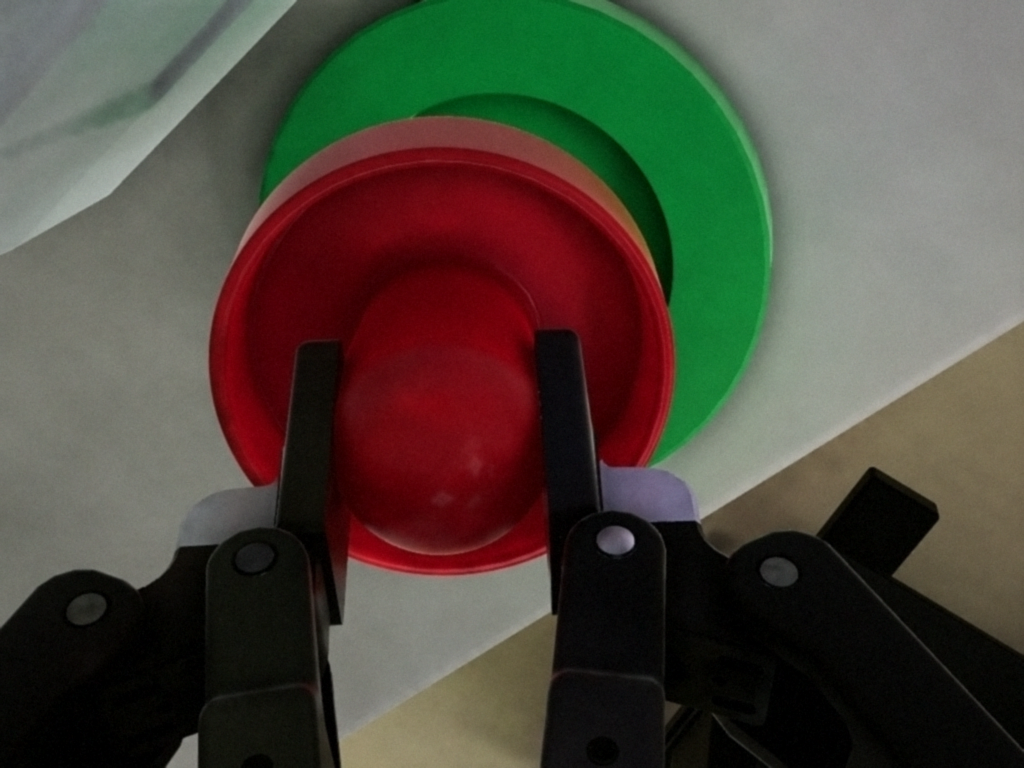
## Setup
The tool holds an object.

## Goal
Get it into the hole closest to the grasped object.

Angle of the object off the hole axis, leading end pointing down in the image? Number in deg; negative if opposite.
-1

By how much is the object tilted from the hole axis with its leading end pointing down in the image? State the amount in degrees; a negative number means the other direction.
-1

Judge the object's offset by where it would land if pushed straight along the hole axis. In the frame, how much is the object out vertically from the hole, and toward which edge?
10 mm, toward the top edge

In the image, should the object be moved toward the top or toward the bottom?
Bottom
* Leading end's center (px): (445, 331)
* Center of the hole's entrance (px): (502, 265)
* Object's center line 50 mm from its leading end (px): (439, 467)
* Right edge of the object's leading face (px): (661, 328)
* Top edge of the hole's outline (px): (501, 92)
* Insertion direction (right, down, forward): [0.22, -0.39, 0.90]
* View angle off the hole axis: 22°
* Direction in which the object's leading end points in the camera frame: [-0.03, -0.41, 0.91]
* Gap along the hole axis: 68 mm
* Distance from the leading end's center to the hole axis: 11 mm
